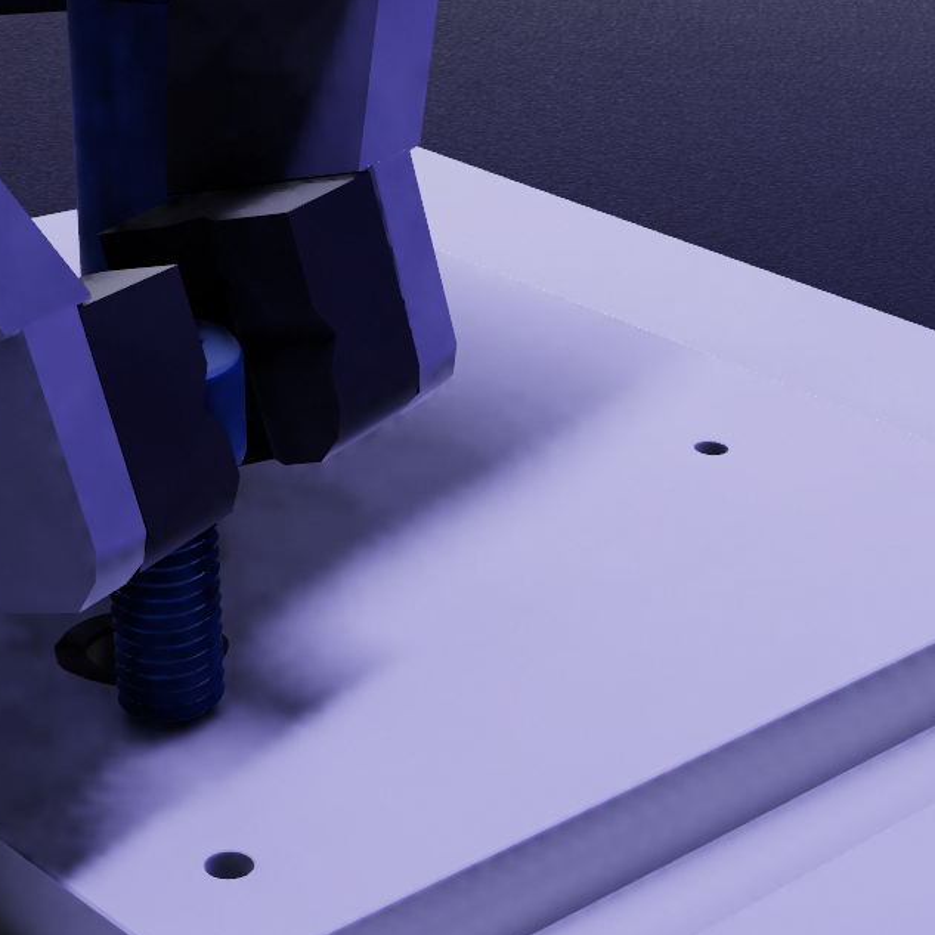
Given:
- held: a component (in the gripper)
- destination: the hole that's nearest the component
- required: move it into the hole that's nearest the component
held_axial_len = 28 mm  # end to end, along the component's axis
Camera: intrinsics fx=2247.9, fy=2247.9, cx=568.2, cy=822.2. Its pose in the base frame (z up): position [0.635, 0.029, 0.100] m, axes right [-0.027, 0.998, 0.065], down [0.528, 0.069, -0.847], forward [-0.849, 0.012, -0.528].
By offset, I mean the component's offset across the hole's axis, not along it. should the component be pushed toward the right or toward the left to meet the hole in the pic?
toward the left
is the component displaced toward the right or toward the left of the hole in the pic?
toward the right
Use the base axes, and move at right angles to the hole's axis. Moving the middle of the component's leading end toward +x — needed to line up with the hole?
No
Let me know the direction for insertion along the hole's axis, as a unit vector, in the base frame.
[0.00, 0.00, -1.00]
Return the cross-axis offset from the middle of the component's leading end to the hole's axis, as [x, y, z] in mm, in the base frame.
[-8.7, -3.9, 0.0]
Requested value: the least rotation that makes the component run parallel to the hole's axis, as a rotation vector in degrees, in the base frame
[-1, -4, 0]
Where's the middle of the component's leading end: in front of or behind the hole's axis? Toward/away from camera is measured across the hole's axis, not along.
In front
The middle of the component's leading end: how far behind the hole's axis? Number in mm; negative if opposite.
-9.3
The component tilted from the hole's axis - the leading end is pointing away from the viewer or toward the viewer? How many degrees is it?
3° away
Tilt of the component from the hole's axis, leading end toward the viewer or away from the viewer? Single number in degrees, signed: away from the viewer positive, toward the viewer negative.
3
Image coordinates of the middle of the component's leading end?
[171, 696]
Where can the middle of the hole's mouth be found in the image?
[142, 646]
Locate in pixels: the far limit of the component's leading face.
[170, 668]
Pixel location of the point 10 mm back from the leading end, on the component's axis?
[164, 580]
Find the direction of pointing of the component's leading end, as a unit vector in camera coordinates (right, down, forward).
[-0.05, 0.81, 0.58]
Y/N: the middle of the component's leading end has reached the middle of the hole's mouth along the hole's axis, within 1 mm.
Yes
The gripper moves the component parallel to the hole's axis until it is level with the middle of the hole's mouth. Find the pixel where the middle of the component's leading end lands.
[172, 703]
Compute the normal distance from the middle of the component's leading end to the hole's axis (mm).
9.5
